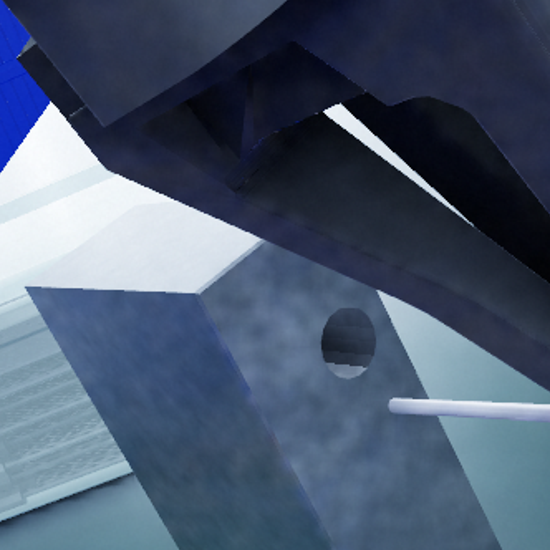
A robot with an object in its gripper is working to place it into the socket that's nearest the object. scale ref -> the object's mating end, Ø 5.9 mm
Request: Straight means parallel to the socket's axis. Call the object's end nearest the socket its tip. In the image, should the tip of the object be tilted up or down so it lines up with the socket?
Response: up
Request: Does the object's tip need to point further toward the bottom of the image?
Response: No
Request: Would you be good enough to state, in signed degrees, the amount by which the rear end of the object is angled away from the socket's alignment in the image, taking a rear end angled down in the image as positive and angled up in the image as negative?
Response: -3.9°
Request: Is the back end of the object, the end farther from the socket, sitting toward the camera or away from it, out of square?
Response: Toward the camera
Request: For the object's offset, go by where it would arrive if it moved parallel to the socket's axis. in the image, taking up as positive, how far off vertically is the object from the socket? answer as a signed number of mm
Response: -9.2 mm
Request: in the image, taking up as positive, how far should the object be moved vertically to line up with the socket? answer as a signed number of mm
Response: +9.2 mm
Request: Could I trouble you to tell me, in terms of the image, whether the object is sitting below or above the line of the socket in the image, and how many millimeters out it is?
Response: Below, 9.2 mm
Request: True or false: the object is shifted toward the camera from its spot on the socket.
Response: False
